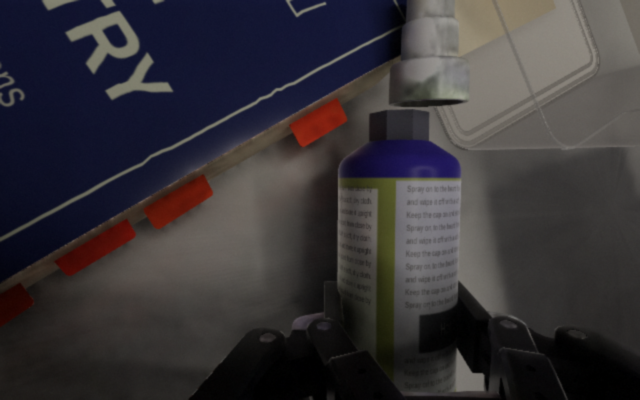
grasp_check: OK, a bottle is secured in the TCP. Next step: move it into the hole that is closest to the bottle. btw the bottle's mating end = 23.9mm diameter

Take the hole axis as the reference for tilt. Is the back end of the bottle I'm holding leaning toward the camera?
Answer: Yes.
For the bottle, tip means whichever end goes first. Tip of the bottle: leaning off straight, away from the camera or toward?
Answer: Away
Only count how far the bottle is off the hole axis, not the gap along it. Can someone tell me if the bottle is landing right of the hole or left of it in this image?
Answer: It's landing left of it.
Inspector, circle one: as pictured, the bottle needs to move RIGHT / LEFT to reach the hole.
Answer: Right
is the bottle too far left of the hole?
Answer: yes
